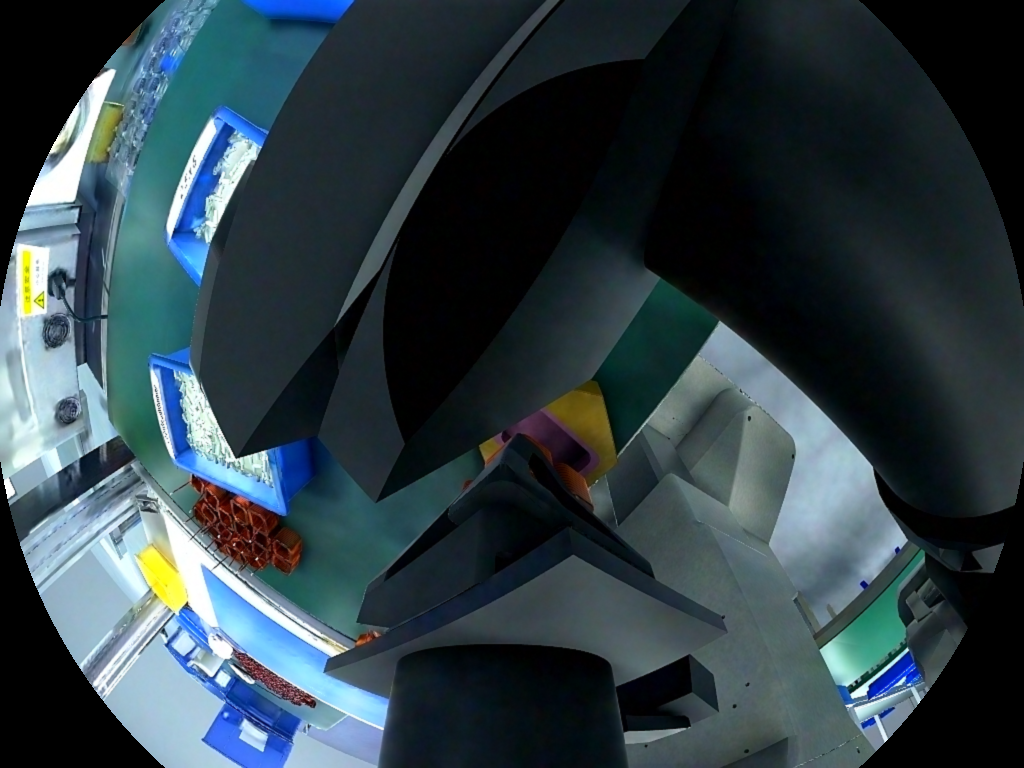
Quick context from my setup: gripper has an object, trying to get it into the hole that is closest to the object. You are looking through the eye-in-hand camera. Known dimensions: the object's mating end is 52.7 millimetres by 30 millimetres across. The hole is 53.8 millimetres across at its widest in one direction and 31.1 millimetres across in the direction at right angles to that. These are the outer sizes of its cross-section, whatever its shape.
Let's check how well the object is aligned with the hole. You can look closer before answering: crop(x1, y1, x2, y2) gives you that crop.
crop(420, 330, 640, 550)
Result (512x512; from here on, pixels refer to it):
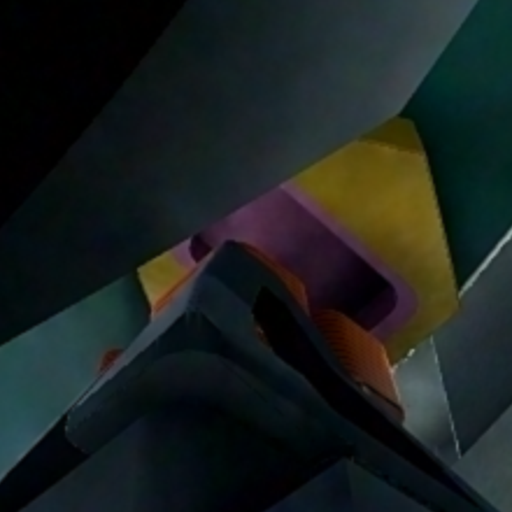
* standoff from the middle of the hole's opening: 32.7 mm
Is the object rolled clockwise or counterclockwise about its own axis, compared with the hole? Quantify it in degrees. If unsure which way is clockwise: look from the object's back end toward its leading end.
2 deg clockwise
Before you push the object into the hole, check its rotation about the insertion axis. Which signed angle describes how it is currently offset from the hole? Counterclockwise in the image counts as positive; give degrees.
-2°
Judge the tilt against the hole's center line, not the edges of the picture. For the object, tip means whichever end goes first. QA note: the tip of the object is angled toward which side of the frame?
Left
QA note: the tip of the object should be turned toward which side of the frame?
Right
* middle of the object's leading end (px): (271, 335)
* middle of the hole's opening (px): (294, 274)
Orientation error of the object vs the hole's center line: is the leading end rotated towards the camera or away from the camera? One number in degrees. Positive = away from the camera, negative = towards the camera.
-7
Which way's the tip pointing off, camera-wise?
Toward the camera.
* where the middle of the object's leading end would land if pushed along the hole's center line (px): (276, 266)
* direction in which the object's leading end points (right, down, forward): [-0.05, -0.44, 0.90]
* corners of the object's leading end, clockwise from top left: (138, 314), (234, 228), (395, 351), (302, 421)
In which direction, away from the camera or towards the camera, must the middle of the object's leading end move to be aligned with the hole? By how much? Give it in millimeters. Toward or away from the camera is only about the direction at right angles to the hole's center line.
2.1 mm away
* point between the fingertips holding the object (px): (199, 315)
